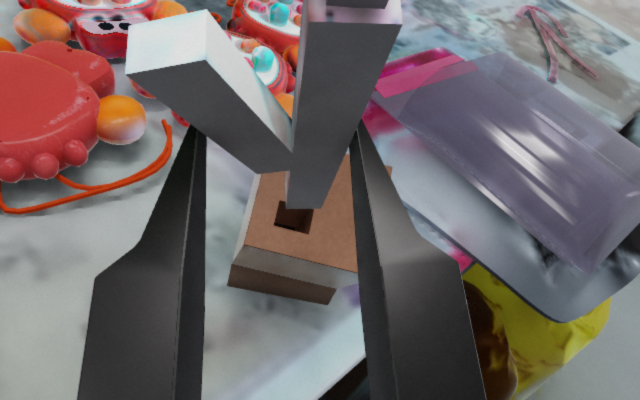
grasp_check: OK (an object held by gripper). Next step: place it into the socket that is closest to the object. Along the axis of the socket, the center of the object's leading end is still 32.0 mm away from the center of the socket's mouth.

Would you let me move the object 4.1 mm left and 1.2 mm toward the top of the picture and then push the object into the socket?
Not yet. That move goes the wrong way. Swing the object's tail end 9° right, pivoting on its leading end. Turn it 14° clockwise, as seen from its tail end. Move the object 4.1 mm right and 1.2 mm toward the top of the picture. Then push it straight in.
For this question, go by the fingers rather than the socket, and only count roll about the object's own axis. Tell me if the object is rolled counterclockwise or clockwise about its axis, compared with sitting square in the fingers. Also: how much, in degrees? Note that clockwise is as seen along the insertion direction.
clockwise, 1°
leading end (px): (303, 196)
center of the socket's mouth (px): (294, 217)
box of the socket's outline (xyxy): [273, 200, 314, 234]
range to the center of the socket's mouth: 17.4 cm
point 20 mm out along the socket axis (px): (306, 203)
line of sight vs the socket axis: 18°
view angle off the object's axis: 16°
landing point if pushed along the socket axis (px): (283, 219)
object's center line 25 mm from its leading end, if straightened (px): (325, 170)
